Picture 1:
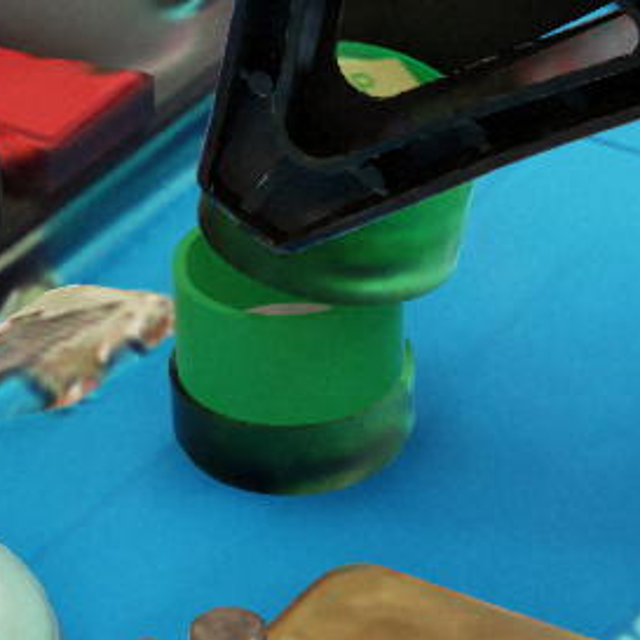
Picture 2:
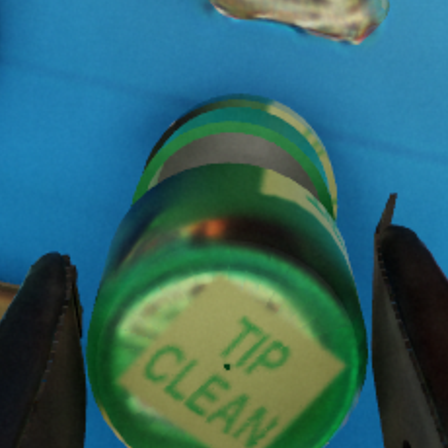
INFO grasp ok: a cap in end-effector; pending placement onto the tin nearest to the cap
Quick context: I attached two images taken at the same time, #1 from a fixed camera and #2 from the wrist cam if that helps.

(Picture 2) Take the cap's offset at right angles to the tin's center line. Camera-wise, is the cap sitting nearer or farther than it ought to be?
farther

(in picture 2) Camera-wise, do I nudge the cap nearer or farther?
nearer

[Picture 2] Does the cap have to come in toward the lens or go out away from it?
in

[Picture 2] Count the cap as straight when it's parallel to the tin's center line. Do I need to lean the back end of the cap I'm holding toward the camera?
Yes.

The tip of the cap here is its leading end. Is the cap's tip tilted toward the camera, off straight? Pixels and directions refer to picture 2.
Yes.

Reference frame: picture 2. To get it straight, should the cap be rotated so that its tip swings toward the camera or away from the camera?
Away from the camera

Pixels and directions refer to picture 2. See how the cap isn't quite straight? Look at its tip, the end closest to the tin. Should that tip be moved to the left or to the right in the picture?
Right

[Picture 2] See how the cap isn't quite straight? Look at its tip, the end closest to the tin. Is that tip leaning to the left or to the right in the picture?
Left
